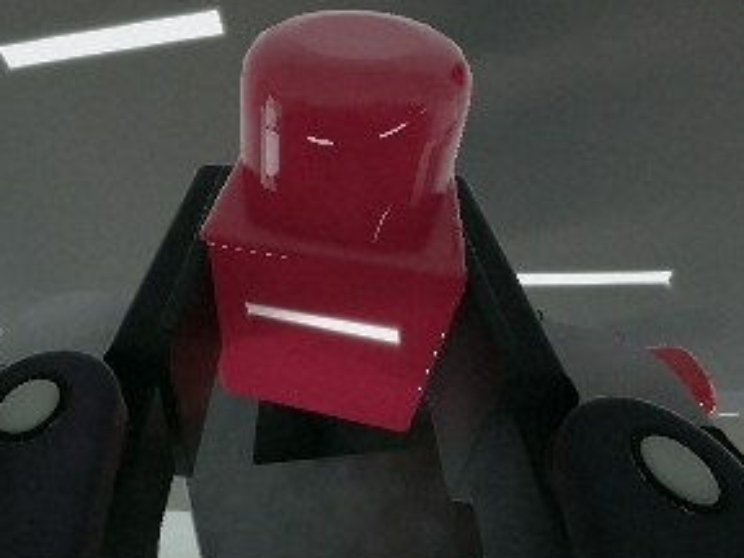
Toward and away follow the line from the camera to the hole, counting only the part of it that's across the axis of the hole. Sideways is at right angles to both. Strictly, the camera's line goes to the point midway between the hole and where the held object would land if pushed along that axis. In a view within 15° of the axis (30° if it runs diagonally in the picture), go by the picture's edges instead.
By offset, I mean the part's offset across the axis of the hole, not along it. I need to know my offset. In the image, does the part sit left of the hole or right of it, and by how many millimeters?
Right of it, 4.6 mm
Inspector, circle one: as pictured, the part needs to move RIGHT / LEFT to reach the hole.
Left
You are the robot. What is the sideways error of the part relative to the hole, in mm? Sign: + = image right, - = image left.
+4.6 mm
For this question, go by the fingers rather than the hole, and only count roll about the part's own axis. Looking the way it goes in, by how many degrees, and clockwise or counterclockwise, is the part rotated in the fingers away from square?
It's rotated 8° clockwise away from square.
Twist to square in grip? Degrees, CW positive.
-8°
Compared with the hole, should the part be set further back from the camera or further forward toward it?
Further back
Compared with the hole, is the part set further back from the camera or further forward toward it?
Further forward
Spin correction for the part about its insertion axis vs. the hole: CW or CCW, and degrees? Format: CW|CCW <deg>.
CCW 9
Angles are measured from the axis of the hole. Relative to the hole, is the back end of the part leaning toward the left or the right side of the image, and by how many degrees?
Toward the right side, 21 degrees
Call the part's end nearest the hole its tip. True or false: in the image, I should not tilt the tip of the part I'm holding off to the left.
True
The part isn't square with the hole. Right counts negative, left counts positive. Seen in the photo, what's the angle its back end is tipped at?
-21°
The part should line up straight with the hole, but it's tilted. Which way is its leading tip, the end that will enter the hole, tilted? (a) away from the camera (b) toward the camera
a
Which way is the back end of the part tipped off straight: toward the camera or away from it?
The back end is tipped toward the camera.
